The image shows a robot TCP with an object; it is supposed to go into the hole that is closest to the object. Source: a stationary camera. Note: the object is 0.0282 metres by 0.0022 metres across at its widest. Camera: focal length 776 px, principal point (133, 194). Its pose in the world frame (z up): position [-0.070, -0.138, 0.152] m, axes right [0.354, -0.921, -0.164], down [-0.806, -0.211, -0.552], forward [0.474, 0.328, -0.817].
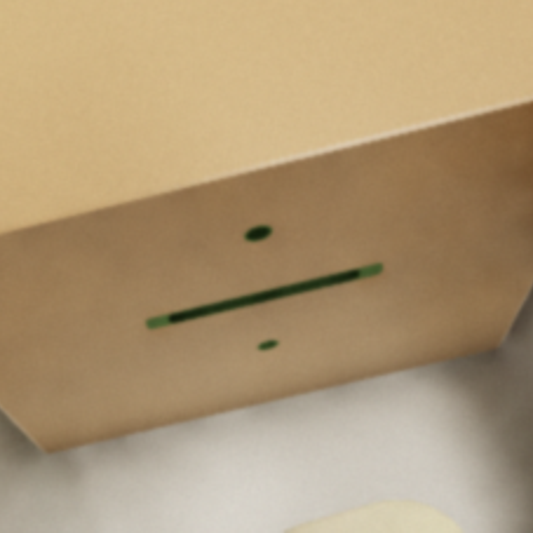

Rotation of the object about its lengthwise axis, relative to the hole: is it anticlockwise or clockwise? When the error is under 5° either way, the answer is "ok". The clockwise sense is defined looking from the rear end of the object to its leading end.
anticlockwise
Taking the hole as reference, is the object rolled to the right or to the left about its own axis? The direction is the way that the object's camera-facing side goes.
left
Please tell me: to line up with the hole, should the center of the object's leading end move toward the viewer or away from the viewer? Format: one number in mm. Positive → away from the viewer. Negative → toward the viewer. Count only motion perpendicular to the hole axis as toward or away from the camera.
-2.4
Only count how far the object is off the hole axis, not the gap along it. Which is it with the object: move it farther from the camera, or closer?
Move it closer to the camera, 2.4 mm.
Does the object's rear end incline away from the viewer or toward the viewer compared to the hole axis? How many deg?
7° toward
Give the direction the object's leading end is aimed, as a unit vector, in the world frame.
[0.85, 0.51, -0.12]
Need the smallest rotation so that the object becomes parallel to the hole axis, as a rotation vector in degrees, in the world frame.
[3, -6, 0]
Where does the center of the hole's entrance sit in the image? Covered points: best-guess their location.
(263, 296)
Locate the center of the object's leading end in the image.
(338, 514)
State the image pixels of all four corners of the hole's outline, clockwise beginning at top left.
(167, 315), (360, 268), (359, 278), (170, 323)
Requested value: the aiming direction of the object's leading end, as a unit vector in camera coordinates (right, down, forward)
[-0.15, -0.73, 0.67]
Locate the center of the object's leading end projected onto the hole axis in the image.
(330, 512)
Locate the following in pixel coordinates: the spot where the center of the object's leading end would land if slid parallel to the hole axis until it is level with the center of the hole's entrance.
(272, 301)
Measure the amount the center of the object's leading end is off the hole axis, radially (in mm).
2.6
